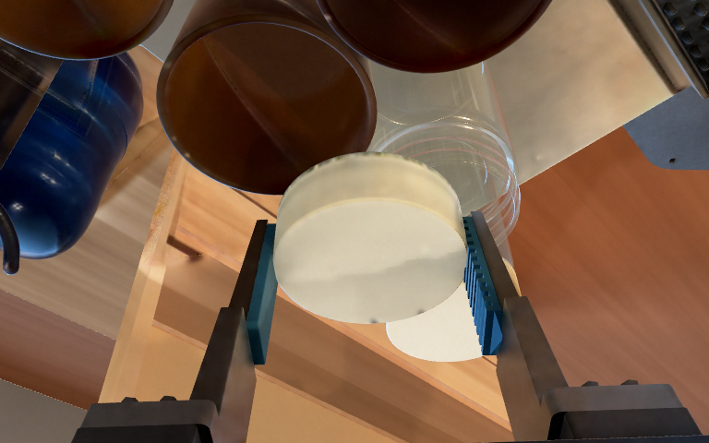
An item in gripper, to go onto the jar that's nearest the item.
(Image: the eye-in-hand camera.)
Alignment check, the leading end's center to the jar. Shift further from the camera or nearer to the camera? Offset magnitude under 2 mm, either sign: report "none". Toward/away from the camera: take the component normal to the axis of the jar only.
Further
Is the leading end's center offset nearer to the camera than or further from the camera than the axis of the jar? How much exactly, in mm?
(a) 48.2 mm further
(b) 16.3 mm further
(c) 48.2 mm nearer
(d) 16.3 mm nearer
d
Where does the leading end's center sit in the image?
(368, 221)
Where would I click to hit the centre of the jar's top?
(443, 218)
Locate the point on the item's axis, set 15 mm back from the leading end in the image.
(370, 255)
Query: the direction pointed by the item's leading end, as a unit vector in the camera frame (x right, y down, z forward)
[-0.02, -0.72, 0.69]
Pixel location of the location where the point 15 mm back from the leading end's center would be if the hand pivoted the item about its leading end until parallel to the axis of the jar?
(370, 255)
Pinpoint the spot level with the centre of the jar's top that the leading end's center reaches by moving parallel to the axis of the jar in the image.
(367, 194)
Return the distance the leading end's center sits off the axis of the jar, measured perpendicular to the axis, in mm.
30.6
